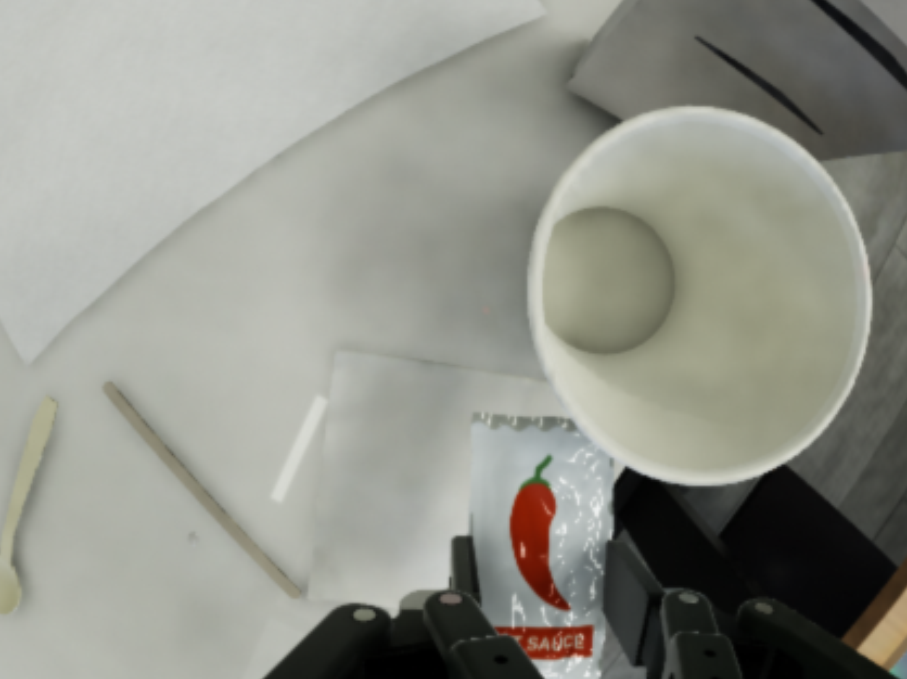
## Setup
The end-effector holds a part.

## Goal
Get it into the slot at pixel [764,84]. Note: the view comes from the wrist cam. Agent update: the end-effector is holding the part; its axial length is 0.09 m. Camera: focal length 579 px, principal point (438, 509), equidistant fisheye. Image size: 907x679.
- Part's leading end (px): (545, 415)
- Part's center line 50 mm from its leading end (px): (538, 584)
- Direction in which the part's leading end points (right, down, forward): [0.03, -1.00, -0.07]
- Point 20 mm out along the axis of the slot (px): (738, 139)
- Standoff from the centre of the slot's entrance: 114.9 mm
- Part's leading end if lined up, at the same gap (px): (573, 444)
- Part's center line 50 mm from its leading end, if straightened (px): (468, 551)
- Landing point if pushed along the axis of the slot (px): (718, 90)
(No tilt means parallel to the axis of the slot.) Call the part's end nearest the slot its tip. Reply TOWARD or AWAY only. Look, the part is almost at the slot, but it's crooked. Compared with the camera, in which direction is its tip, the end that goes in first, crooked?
AWAY
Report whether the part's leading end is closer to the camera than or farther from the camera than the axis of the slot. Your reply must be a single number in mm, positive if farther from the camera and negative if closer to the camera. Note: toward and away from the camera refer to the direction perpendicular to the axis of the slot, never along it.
17.7
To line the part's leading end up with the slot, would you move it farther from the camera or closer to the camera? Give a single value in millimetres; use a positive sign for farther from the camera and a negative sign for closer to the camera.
-17.7
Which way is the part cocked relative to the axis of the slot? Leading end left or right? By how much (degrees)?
Left, 28°
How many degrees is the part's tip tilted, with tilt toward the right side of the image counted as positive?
-28°
